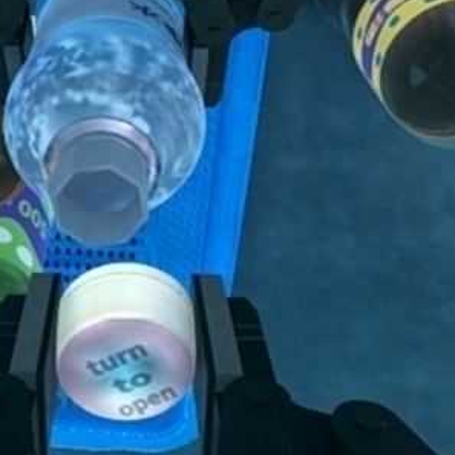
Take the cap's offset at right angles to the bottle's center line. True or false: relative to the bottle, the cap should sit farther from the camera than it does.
False
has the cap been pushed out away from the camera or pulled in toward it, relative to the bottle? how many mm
pushed out away from the camera, 11.0 mm
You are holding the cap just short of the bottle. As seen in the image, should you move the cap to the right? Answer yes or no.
No
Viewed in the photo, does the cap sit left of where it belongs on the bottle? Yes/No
No
